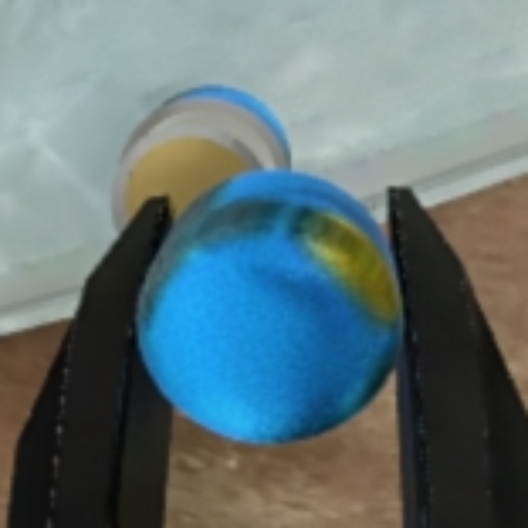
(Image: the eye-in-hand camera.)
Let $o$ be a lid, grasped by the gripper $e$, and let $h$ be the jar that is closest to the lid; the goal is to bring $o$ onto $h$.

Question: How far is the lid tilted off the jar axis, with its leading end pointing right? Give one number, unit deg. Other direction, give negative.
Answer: +1
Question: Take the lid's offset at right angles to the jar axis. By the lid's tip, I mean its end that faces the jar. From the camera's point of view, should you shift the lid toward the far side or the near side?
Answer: The near side
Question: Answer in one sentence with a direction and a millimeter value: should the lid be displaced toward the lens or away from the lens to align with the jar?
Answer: It should be displaced 2 mm toward the lens.
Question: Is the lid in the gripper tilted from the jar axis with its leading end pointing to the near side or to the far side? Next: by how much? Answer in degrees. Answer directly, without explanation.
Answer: Near side, 4°
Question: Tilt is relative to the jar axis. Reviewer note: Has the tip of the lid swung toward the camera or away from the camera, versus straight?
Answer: The tip has swung 4° toward the camera.
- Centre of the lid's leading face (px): x=276, y=280
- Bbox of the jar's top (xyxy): [110, 124, 273, 283]
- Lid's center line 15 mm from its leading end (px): x=269, y=326
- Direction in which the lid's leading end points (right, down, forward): [0.12, -0.15, 0.98]
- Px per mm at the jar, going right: 6.1
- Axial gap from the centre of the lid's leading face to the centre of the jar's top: 19 mm
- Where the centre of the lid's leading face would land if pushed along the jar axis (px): x=279, y=243
